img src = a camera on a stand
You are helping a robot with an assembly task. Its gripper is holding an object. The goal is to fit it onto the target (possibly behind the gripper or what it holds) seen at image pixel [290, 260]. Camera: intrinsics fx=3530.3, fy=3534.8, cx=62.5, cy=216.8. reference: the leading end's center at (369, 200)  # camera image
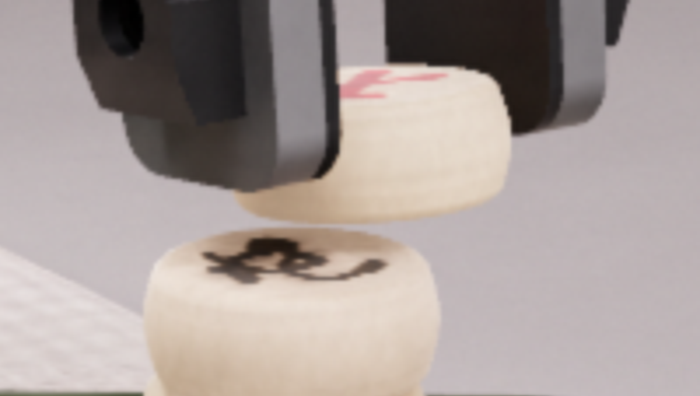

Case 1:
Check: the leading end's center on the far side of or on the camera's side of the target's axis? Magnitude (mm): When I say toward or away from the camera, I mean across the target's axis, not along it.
far side, 12.3 mm

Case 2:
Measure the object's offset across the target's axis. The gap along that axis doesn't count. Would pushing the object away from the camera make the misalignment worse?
Yes

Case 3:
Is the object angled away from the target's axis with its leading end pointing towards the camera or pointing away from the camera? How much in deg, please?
towards, 4°

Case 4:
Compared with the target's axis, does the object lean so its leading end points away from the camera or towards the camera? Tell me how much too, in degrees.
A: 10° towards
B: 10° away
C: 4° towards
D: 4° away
C

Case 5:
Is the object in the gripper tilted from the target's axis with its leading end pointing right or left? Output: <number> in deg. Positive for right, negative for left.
3

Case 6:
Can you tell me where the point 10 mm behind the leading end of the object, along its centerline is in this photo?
(363, 86)

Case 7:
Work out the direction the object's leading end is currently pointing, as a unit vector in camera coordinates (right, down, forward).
[0.07, 0.98, 0.19]

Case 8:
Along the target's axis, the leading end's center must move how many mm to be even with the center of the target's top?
1.8 mm

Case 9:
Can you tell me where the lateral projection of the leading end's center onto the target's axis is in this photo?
(289, 239)

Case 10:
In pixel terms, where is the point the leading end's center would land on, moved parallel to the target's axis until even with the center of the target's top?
(369, 219)

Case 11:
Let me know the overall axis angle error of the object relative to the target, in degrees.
5°
